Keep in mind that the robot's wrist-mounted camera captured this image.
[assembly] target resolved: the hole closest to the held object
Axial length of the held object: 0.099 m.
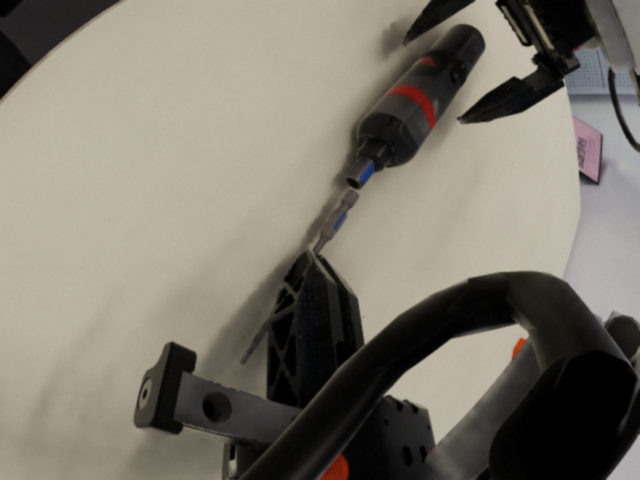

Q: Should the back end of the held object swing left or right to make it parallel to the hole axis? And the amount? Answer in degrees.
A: left, 4°

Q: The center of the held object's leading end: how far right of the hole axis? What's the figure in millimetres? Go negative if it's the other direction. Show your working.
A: Leading end at [354, 192], hole at [352, 183]
Gap along the axis ≈ 3.7 mm
Pushed straight in, it lands at [358, 187]
Its miss has a component of 7.1 px right
Scale that way ≈ 2.02 px/mm
Offset = 7.1 / 2.02 = 3.5 mm
Answer: 3.5

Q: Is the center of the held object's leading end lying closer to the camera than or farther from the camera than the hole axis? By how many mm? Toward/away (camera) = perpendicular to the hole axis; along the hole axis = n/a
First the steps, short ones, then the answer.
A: Leading end at [354, 192], hole at [352, 183]
Gap along the axis ≈ 3.7 mm
Pushed straight in, it lands at [358, 187]
Its miss has a component of 0.6 px closer to the camera
Scale that way ≈ 0.88 px/mm
Offset = 0.6 / 0.88 = 0.7 mm
Answer: closer, 0.7 mm

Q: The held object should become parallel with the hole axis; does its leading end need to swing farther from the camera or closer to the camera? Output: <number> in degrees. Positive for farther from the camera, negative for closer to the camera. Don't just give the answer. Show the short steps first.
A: If it were straight, the held object would be seen about 65° from end-on
It's seen about 71° from end-on
Its back end leans 71 - 65 = 6° farther from the camera, so its leading end points closer to the camera
Answer: 6
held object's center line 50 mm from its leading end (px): [297, 279]
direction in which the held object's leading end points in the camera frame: [0.54, -0.83, 0.14]
